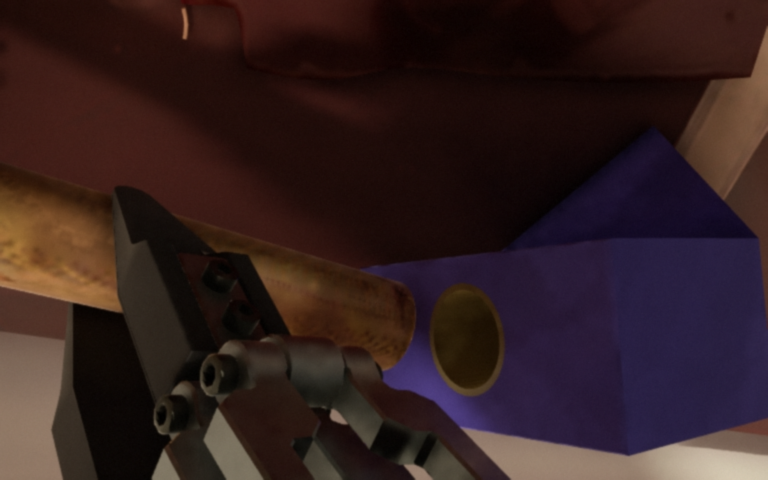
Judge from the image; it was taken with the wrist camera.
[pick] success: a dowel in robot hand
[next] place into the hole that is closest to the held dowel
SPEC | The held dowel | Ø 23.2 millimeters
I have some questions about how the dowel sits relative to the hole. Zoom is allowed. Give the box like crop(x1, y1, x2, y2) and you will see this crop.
crop(220, 120, 580, 480)
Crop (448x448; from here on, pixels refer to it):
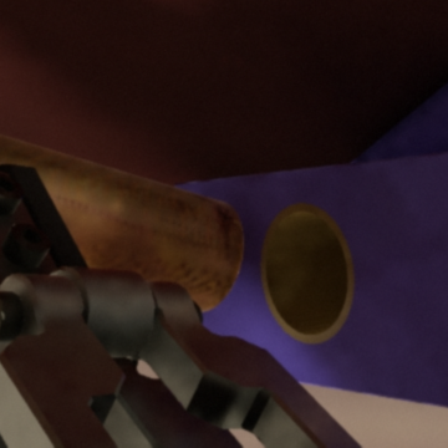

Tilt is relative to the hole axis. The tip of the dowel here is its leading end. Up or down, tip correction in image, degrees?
Up 16°

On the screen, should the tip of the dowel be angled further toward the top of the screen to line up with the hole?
Yes

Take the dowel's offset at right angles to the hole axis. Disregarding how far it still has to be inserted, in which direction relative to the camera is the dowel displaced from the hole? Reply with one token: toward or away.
away

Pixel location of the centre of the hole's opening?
(304, 273)

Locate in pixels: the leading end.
(212, 256)

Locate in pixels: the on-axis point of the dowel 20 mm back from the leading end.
(130, 235)

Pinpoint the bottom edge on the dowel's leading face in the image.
(204, 312)

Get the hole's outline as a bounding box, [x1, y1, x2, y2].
[265, 211, 347, 334]

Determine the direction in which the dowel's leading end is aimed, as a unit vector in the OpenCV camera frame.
[0.81, 0.27, 0.51]

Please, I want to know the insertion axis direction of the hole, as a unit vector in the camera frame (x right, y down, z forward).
[0.82, 0.00, 0.58]

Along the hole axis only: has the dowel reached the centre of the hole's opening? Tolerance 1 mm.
no

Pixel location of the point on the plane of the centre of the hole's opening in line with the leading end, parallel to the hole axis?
(260, 252)
